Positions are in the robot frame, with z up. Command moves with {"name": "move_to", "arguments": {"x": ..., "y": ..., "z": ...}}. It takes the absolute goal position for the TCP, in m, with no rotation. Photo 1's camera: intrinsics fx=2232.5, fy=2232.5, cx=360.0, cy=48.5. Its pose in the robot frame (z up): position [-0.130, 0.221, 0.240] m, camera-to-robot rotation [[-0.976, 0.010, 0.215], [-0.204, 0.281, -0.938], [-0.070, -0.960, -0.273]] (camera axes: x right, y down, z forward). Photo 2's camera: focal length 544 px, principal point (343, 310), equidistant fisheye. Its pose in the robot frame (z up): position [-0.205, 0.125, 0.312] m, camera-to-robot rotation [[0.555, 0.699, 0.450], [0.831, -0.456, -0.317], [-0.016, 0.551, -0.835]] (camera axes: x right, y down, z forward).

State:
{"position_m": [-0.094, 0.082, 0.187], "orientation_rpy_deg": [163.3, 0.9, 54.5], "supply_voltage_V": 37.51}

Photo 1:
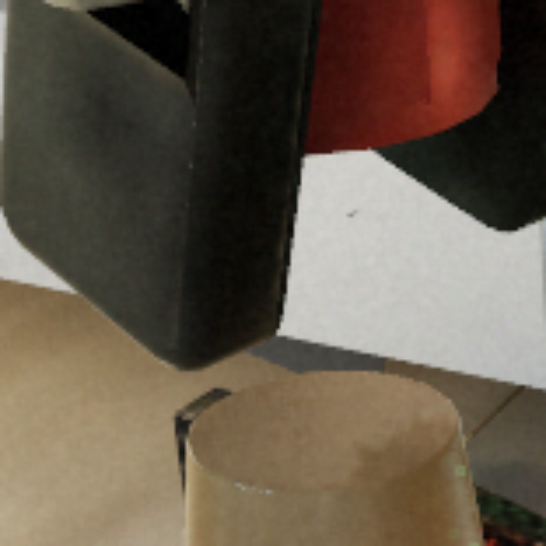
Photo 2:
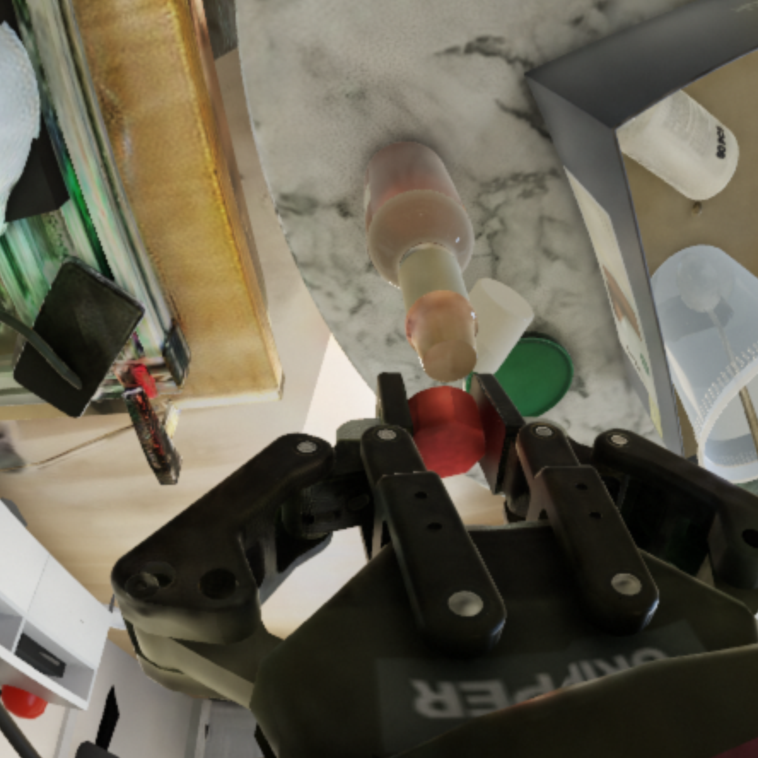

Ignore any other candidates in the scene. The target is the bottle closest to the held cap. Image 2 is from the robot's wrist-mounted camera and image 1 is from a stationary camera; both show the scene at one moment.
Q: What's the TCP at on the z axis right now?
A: 0.187

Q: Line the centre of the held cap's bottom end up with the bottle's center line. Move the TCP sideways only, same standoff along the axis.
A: {"name": "move_to", "arguments": {"x": -0.095, "y": 0.089, "z": 0.187}}
